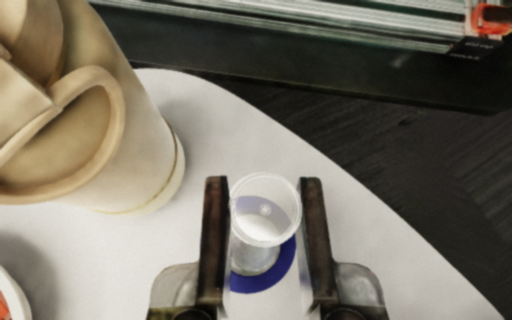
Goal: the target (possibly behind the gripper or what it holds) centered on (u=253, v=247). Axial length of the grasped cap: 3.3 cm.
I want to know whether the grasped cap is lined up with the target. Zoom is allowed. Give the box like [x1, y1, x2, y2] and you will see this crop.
[190, 120, 380, 310]
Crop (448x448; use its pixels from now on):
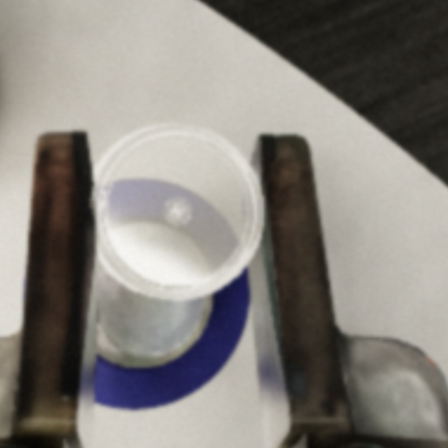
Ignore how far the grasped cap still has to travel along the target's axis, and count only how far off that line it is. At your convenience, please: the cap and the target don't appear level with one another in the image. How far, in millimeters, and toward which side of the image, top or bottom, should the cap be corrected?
Toward the bottom, 14 mm
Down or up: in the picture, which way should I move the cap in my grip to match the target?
down
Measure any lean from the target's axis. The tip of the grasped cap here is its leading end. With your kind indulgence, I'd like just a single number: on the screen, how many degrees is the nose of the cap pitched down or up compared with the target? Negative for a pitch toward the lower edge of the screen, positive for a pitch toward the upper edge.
+4.2°
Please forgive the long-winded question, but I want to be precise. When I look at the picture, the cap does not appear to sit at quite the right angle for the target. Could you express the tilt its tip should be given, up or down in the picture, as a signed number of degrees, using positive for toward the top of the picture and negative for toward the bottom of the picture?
-4.2°
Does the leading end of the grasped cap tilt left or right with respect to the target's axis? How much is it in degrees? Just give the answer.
Right, 3.0°
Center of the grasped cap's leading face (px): (169,209)
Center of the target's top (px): (150,300)
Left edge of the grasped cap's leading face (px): (83,209)
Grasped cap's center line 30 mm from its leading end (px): (176,210)
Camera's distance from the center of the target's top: 13.3 cm
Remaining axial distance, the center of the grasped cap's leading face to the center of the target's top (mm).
Hard to tell when looking along the axis: roughly 0 to 10 mm. A side view would settle it.
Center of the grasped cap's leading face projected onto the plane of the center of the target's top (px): (168,211)
